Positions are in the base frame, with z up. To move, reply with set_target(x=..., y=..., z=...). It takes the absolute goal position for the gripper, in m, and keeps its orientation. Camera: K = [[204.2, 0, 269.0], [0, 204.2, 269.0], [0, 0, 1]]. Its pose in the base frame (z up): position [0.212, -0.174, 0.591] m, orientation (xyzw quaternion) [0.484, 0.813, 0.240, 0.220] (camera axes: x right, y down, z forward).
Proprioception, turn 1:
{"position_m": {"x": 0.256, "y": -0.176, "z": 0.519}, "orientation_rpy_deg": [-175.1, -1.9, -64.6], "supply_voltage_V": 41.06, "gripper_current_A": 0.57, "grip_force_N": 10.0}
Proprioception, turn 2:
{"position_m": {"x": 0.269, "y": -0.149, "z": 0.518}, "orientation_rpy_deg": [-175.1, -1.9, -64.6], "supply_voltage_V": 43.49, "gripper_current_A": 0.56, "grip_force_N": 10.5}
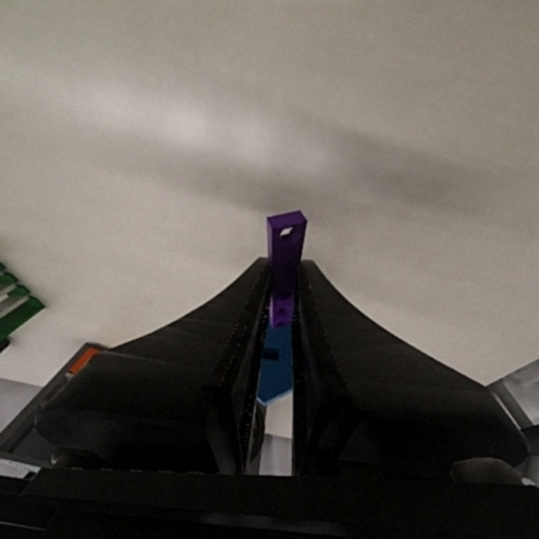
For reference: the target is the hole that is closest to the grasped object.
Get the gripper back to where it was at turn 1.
set_target(x=0.256, y=-0.176, z=0.519)

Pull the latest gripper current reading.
0.56 A

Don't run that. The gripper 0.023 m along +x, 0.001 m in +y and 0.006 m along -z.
set_target(x=0.292, y=-0.148, z=0.512)
